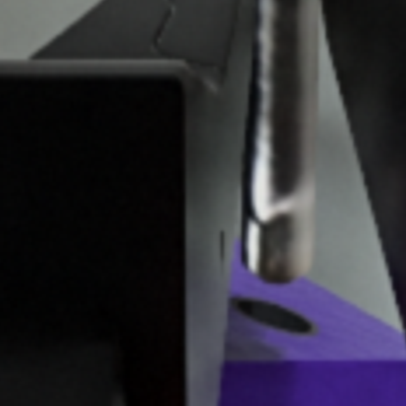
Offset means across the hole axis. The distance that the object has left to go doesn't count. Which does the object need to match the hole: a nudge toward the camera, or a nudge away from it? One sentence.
It needs a nudge away from the camera.
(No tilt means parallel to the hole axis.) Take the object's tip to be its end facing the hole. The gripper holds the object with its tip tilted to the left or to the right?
The tip is tilted to the right.
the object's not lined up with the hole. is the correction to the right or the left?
to the right
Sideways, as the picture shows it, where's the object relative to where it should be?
Too far left
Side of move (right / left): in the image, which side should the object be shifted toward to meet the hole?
Right
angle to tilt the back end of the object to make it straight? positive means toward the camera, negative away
-21°
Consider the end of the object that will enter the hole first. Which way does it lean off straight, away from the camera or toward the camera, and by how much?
Away from the camera, 21°
